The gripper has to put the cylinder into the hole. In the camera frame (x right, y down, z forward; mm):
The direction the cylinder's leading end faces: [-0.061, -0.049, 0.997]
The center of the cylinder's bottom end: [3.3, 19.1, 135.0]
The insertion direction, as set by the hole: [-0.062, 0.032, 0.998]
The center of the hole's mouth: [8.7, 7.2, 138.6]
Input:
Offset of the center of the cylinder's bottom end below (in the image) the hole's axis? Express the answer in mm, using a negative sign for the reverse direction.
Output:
12.0

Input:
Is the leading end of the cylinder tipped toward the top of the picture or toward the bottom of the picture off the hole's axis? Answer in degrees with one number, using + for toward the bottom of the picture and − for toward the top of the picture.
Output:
-5

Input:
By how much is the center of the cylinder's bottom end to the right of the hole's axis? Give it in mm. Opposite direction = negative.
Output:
-5.6
